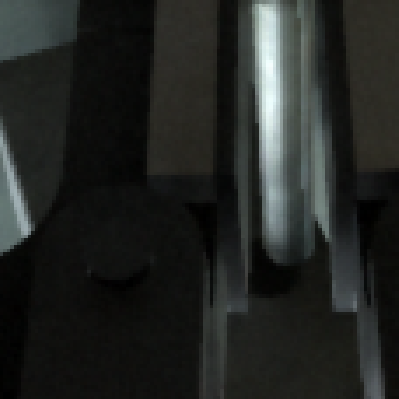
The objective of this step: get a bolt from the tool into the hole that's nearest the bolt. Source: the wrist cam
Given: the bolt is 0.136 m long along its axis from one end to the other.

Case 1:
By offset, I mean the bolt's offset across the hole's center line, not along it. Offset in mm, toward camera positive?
-1.6 mm
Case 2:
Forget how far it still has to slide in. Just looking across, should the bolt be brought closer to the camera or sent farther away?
closer
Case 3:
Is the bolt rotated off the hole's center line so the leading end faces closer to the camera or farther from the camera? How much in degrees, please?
Closer, 1°
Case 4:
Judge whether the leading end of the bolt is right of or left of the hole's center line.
Right
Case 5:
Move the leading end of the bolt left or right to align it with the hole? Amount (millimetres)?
Left, 2.6 mm
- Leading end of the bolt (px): (289, 244)
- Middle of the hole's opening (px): (268, 266)
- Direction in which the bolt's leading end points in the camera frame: [0.05, 0.76, 0.64]
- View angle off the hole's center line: 36°
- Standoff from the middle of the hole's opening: 1.7 mm
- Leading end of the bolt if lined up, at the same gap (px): (267, 257)
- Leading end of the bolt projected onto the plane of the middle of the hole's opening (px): (289, 253)
